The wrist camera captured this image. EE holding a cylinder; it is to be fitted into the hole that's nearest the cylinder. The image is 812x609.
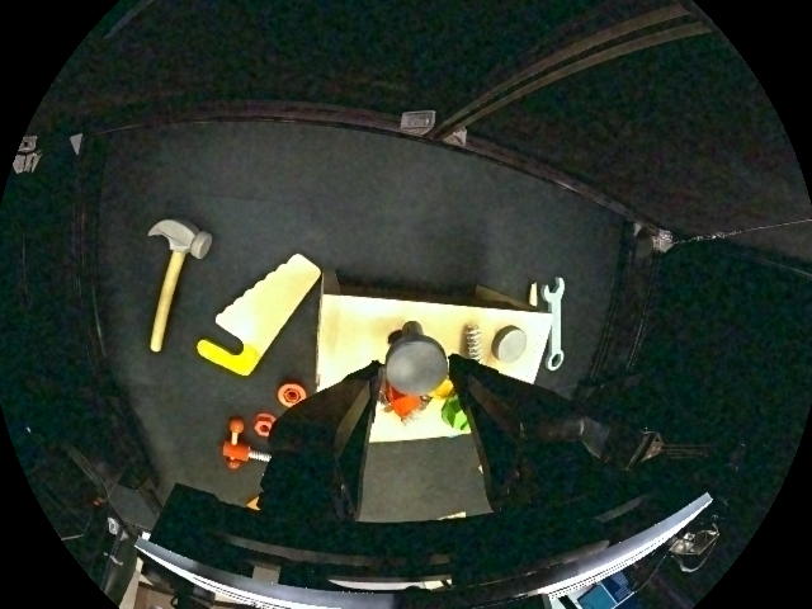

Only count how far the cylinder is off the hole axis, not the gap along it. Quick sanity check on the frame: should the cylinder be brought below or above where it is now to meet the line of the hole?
Below
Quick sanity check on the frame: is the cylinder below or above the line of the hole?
Above
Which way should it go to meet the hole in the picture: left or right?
Left
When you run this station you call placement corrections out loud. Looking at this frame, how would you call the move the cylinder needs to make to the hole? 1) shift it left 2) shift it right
1
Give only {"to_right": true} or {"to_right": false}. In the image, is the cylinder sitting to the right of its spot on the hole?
{"to_right": true}
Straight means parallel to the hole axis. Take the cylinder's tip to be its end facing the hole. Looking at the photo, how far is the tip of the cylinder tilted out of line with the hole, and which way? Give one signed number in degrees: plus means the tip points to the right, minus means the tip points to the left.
15.9°
